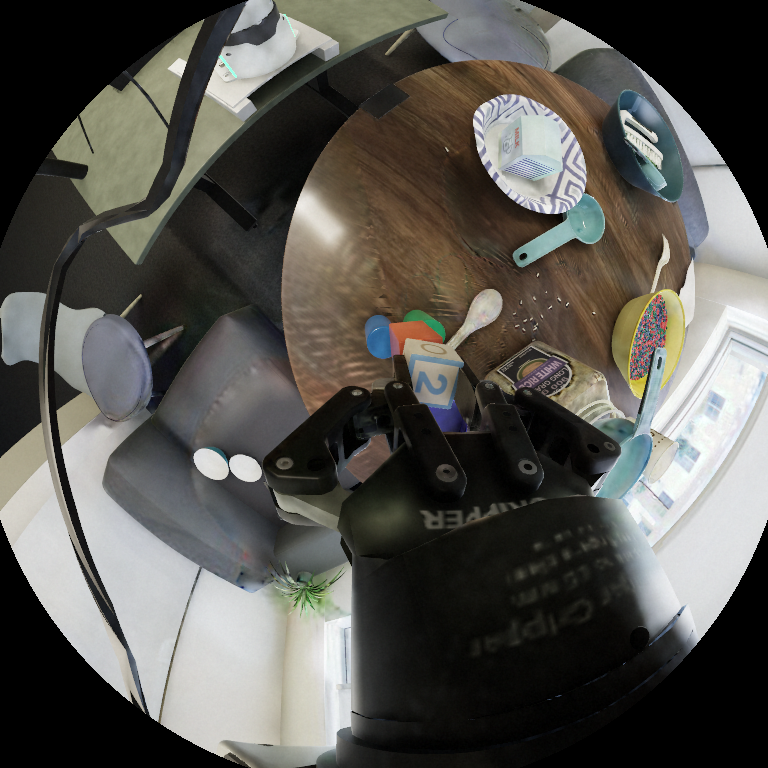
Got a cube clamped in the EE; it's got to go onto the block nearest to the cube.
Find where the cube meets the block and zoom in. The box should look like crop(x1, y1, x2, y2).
crop(370, 300, 470, 400)
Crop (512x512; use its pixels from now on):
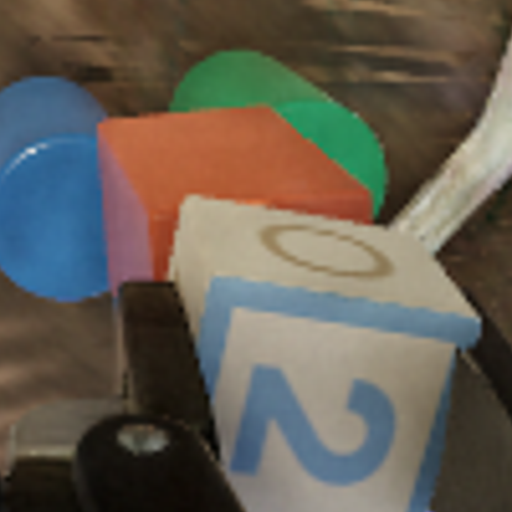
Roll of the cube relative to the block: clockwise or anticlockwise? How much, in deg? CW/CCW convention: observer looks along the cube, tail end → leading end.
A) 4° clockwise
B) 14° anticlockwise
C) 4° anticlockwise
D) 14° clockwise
D
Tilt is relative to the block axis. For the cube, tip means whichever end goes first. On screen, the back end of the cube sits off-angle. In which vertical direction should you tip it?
Up
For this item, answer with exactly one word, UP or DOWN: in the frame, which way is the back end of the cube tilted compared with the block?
DOWN
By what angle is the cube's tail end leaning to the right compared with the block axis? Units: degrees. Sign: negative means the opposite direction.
-4
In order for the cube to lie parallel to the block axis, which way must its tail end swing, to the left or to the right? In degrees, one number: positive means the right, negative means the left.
4
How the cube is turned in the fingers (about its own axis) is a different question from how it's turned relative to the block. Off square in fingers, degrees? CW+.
+8°
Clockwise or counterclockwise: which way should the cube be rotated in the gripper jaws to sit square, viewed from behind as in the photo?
Counterclockwise
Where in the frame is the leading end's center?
[277, 324]
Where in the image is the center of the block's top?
[267, 308]
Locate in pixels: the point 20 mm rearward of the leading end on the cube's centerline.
[303, 388]
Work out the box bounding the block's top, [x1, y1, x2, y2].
[147, 188, 377, 426]
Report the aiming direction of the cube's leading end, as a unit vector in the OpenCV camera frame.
[-0.02, -0.43, 0.90]
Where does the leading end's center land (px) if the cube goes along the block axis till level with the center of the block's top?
[267, 310]
